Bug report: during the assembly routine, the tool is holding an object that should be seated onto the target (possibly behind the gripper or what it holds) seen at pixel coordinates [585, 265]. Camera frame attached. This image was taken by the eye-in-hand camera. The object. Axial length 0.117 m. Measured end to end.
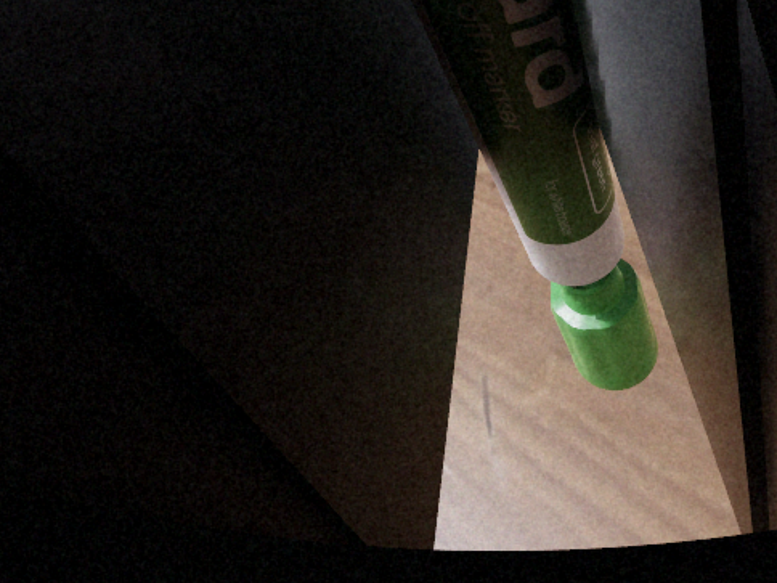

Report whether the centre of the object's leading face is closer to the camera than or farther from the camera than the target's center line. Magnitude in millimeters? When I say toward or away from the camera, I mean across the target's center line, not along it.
farther, 2.1 mm

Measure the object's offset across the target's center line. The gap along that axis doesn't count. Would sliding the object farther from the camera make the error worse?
Yes

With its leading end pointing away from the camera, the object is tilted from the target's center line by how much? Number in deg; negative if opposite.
8

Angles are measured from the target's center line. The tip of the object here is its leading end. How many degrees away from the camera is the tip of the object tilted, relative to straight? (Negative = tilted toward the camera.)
8°

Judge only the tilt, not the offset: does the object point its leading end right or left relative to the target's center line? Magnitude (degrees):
left, 1°
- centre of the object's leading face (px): (575, 240)
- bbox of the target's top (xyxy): [556, 240, 615, 293]
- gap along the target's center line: 4.6 mm
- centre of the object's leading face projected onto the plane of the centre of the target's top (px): (581, 256)
